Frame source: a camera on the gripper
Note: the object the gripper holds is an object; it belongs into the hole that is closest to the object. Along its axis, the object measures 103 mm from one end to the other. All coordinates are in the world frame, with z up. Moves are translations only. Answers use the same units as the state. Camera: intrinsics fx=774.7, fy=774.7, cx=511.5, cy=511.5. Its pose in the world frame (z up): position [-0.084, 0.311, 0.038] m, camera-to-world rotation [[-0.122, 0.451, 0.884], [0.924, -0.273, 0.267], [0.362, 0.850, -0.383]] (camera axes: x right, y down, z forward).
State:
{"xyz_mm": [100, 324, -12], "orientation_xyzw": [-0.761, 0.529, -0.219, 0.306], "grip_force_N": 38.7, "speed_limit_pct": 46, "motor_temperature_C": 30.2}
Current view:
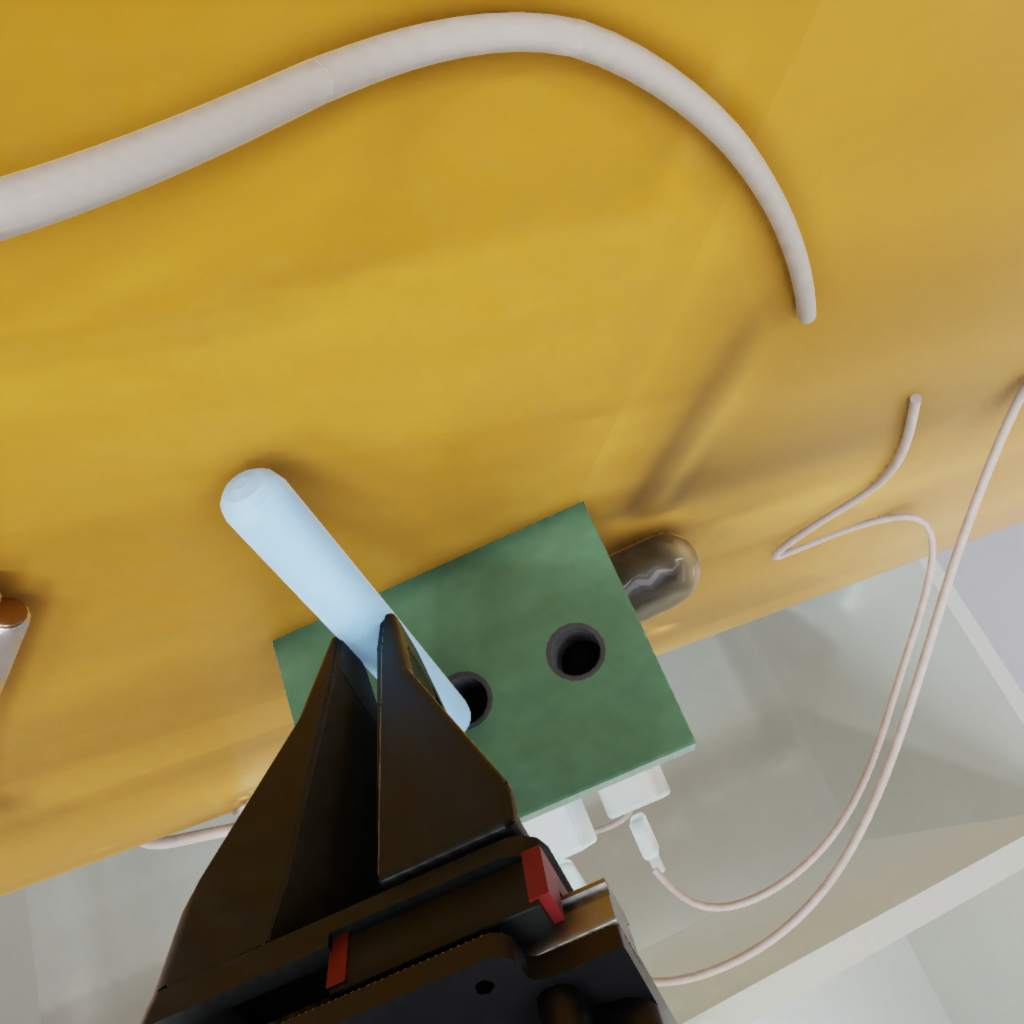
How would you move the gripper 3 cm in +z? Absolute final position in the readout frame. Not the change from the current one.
[100, 324, 18]
